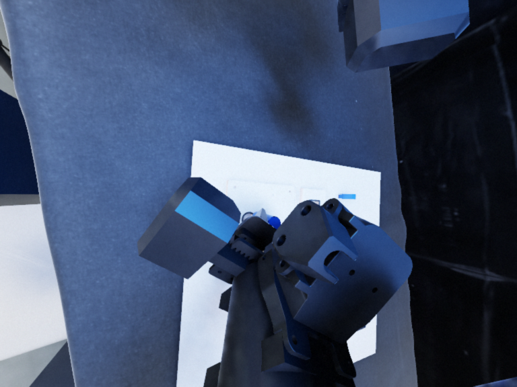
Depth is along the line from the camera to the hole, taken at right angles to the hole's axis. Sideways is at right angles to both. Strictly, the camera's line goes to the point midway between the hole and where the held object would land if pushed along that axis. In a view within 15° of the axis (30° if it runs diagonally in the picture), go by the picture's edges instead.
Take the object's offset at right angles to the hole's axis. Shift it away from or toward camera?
Toward
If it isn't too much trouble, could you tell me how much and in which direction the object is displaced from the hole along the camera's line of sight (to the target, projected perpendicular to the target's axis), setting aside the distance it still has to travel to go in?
3.1 mm away from the camera
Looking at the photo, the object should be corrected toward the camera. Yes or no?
Yes
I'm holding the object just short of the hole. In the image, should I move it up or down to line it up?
down
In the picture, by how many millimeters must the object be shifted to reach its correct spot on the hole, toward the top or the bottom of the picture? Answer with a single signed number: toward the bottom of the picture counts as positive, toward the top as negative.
+6.3 mm
